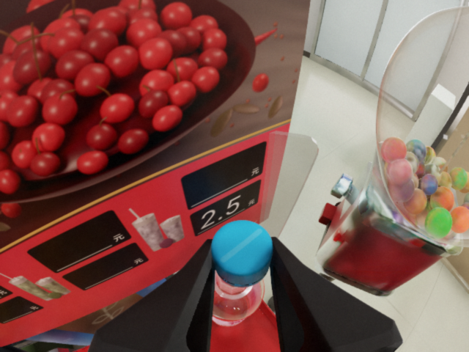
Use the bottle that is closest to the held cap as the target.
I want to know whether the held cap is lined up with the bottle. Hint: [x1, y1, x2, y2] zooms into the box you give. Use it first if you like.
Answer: [170, 210, 290, 330]
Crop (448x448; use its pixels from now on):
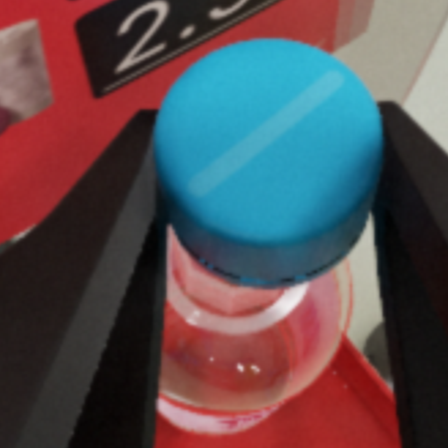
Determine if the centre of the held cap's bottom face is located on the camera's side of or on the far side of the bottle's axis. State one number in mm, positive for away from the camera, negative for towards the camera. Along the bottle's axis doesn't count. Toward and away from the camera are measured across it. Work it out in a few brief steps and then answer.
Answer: Lower end at (268,191), bottle at (238,231)
Gap along the axis ≈ 31.9 mm
Pushed straight on, it lands at (253,247)
Its miss has a component of 12.8 px towards the camera
Scale that way ≈ 5.26 px/mm
Offset = 12.8 / 5.26 = 2.4 mm
Answer: -2.4
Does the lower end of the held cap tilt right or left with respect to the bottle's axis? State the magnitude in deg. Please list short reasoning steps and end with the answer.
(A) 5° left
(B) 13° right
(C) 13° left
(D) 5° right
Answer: Lower end at (268,191)
20 mm back along its center line: (268,133)
If it were straight, that would be at (281,138)
The difference has a component of 13.9 px left
At about 8.18 px/mm, that's 13.9 / 8.18 = 1.7 mm
Its rear end leans asin(1.7 / 20) = 5° that way, so its lower end points right
Answer: D
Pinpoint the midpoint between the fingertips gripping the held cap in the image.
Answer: (267,140)
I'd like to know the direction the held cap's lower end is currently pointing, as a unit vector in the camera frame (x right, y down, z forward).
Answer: [0.03, 0.68, 0.74]
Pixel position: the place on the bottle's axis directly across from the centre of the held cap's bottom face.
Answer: (249,171)
